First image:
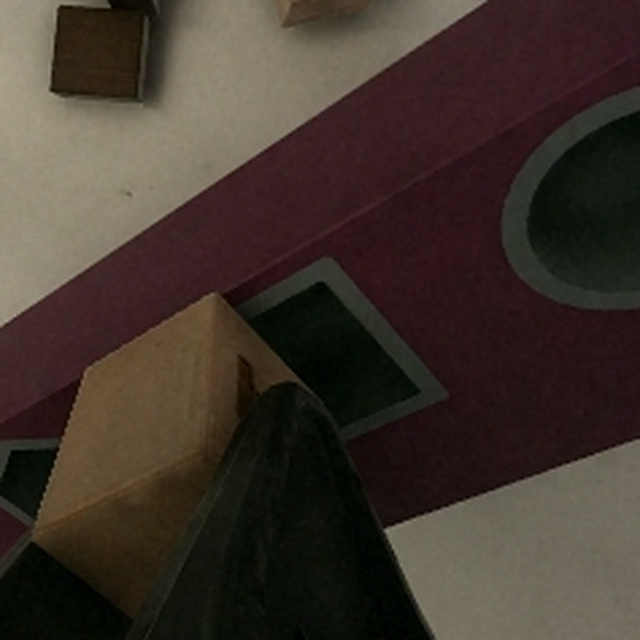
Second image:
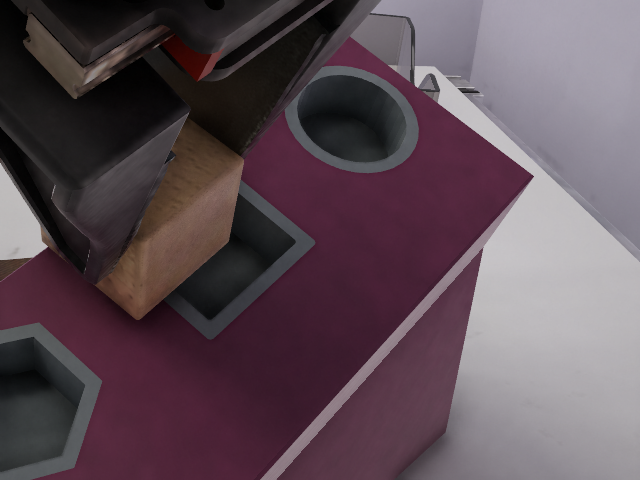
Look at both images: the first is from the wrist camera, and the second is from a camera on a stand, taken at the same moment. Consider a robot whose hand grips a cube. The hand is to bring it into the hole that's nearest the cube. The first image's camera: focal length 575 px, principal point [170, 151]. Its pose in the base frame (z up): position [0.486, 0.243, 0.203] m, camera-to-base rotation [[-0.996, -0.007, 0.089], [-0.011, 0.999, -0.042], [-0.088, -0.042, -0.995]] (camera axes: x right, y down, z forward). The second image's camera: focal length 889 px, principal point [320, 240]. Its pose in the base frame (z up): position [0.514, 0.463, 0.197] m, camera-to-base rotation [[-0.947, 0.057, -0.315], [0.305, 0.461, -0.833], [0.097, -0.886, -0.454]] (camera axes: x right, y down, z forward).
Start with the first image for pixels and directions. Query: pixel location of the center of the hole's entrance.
[295, 377]
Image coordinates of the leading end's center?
[202, 384]
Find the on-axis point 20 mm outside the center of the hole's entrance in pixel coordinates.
[311, 488]
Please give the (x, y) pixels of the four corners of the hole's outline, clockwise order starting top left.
[171, 362], [322, 279], [422, 392], [274, 457]
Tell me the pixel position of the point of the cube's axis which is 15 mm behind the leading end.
[195, 461]
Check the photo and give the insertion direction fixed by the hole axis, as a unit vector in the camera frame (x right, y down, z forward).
[0.08, -0.46, 0.88]
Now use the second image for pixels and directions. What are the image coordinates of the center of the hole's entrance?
[206, 238]
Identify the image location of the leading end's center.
[137, 241]
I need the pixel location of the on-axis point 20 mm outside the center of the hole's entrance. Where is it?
[218, 188]
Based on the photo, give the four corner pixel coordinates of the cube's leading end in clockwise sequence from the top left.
[40, 241], [136, 169], [230, 242], [137, 322]
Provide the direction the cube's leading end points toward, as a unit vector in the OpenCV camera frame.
[-0.19, 0.57, 0.80]
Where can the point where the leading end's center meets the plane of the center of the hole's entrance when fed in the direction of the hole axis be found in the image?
[136, 245]
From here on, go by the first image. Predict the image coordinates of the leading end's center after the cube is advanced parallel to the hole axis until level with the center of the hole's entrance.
[202, 377]
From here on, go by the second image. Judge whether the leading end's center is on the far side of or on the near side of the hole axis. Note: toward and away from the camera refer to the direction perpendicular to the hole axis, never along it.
Near side
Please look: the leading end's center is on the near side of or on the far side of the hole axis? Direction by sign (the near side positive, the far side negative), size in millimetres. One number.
5.5
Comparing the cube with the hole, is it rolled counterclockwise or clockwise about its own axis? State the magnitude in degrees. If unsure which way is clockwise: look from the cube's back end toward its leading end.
0.7° counterclockwise
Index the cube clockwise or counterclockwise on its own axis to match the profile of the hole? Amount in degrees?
0.7° clockwise
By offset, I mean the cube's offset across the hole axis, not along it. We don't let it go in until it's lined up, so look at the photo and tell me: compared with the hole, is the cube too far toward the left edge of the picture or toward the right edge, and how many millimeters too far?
Toward the left edge, 15.5 mm
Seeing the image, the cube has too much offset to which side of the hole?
The left
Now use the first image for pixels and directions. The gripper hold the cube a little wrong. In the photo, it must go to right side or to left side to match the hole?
Right side
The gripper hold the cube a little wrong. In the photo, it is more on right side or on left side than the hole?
Left side
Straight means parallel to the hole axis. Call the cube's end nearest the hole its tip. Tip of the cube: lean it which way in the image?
Left
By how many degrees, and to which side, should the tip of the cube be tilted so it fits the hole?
1.9° to the left
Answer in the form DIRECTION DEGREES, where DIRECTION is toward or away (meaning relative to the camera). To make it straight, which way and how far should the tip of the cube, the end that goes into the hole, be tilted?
toward 2.6
